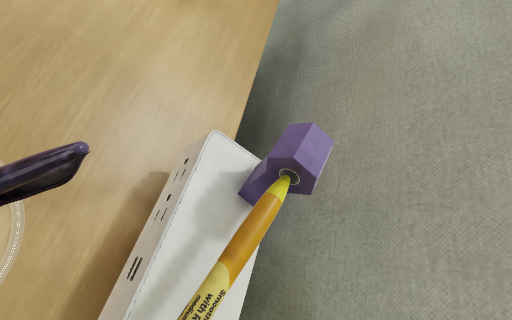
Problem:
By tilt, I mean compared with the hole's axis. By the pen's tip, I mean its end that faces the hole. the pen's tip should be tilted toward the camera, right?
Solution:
no
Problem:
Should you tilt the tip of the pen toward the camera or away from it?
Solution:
away
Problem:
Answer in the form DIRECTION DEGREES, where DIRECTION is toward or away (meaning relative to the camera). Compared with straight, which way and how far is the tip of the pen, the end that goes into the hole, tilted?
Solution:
toward 4
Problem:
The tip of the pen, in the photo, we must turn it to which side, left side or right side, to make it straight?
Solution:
left
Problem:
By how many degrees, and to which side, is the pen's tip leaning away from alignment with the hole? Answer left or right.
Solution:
3 degrees, right
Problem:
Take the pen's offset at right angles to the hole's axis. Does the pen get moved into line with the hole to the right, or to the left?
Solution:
right
